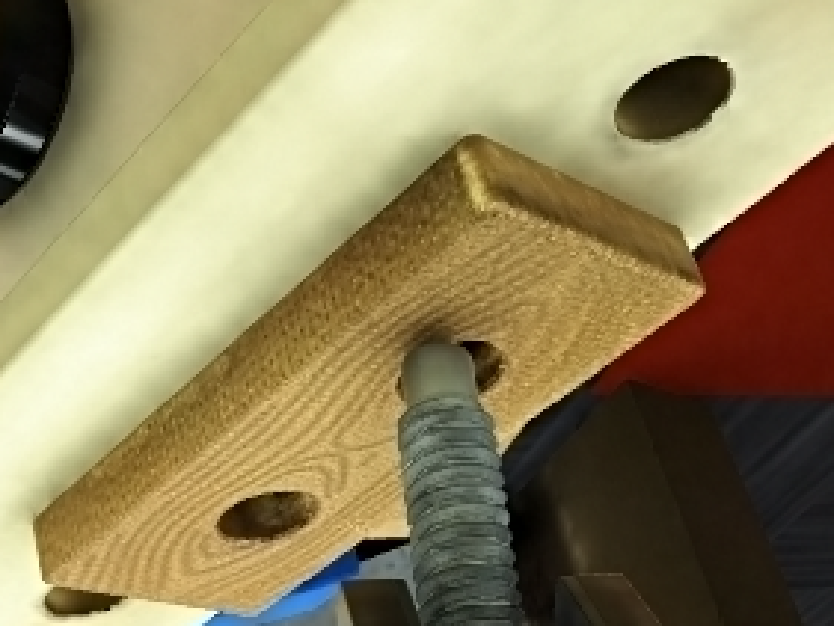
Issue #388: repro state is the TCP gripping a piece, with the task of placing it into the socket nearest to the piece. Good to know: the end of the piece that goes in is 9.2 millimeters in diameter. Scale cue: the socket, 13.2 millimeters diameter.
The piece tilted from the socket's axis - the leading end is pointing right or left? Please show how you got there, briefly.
Leading end at [435, 360]
30 mm back along its center line: [467, 589]
If it were straight, that would be at [511, 586]
The difference has a component of 42.7 px left
At about 9.33 px/mm, that's 42.7 / 9.33 = 4.6 mm
Its tail end leans asin(4.6 / 30) = 9° that way, so its leading end points right
Answer: Right
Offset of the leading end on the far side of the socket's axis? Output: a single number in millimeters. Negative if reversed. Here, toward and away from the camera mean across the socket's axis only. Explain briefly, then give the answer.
Leading end at [435, 360], socket at [451, 374]
Gap along the axis ≈ 2.9 mm
Pushed straight in, it lands at [429, 340]
Its miss has a component of 39.5 px closer to the camera
Scale that way ≈ 4.27 px/mm
Offset = 39.5 / 4.27 = 9.3 mm
Answer: -9.3
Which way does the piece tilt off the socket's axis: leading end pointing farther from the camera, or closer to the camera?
Farther
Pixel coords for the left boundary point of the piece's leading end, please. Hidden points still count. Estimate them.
[400, 367]
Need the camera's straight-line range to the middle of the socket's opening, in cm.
19.9 cm
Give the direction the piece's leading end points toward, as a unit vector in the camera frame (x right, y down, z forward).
[-0.05, -0.85, 0.53]
